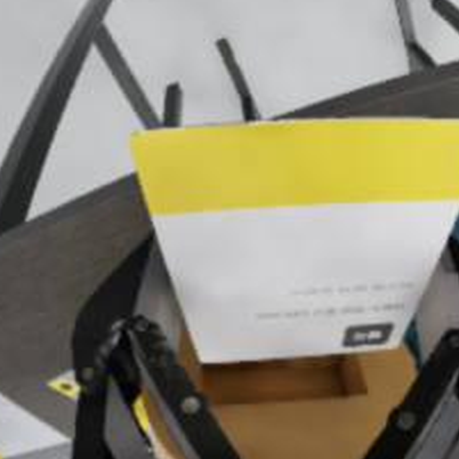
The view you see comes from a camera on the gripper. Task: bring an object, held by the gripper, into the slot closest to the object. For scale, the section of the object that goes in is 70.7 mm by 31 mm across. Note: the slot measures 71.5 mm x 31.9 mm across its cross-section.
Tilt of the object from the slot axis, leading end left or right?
right
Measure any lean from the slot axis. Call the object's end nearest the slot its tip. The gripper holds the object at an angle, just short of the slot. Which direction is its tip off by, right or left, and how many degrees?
Right, 5 degrees
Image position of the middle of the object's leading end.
[296, 319]
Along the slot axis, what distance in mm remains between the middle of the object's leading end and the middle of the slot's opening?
41.5 mm
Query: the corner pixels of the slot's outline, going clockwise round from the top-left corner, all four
[198, 343], [353, 336], [368, 395], [202, 406]
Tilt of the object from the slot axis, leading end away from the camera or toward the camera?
away
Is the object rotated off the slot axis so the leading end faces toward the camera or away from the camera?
away
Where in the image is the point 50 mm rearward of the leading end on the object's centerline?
[300, 237]
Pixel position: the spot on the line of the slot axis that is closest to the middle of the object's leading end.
[296, 310]
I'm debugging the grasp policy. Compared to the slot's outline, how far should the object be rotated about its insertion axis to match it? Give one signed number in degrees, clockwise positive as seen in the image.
-3°
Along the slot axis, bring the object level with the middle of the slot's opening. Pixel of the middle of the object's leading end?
[282, 378]
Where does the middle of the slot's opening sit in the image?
[283, 369]
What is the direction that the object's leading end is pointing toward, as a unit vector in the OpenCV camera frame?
[-0.02, 0.51, 0.86]
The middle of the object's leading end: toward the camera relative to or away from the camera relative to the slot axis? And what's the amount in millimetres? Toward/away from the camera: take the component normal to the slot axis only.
toward, 4.2 mm
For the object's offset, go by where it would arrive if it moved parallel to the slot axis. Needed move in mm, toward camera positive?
-4.2 mm
